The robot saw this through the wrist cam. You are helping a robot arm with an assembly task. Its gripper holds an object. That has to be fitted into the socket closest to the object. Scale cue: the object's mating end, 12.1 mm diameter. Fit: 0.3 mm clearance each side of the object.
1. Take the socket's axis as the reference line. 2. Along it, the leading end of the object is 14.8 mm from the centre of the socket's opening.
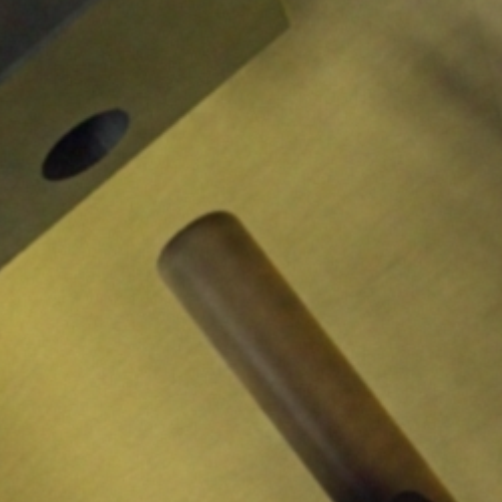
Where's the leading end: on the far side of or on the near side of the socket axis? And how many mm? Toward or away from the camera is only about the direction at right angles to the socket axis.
far side, 6 mm
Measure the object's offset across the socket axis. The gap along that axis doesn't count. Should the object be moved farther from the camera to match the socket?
No
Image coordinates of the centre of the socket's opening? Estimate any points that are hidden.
(86, 145)
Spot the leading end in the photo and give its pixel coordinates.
(188, 234)
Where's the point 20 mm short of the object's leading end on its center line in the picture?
(291, 366)
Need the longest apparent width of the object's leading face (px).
96 px
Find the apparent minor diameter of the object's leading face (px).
24 px
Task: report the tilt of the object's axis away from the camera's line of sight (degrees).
75°
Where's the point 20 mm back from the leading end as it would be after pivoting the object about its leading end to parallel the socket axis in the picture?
(291, 366)
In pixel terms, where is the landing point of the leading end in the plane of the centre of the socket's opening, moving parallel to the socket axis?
(119, 145)
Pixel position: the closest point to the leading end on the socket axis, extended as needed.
(158, 240)
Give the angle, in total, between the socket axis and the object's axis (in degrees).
0°
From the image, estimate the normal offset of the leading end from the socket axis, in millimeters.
7 mm
